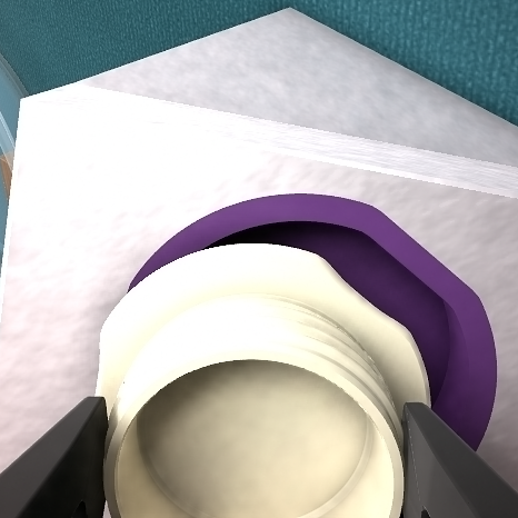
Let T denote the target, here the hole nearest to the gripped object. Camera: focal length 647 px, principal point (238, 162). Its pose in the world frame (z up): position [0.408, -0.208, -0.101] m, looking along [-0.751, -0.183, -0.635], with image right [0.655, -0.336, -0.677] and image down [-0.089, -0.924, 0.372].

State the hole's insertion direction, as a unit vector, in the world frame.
[-0.69, 0.00, -0.72]
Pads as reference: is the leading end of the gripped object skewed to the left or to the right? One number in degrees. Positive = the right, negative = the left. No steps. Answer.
0
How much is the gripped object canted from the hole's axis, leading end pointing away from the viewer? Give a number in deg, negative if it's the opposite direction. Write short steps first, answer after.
Leading end at (254, 403)
20 mm back along its center line: (253, 477)
If it were straight, that would be at (252, 477)
The difference has a component of 0.4 px toward the viewer
At about 5.66 px/mm, that's 0.4 / 5.66 = 0.1 mm
Its rear end leans asin(0.1 / 20) = 0° that way
So: 0
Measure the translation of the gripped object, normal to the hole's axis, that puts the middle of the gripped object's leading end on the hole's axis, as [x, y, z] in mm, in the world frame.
[5.9, -2.6, -5.6]
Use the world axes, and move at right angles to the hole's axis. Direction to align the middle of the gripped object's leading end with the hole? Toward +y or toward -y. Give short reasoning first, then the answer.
Move to the right ≈ 8.6 mm, along [0.69, -0.29, -0.66]
Move away from the viewer ≈ 0.1 mm, along [-0.21, -0.96, 0.20]
y: 8.6 × -0.29 + 0.1 × -0.96 = -2.6 mm
So: -y
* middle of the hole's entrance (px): (298, 382)
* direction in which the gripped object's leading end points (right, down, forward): [0.03, -0.20, 0.98]
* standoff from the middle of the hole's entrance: 7.3 mm
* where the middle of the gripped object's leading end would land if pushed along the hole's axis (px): (255, 382)
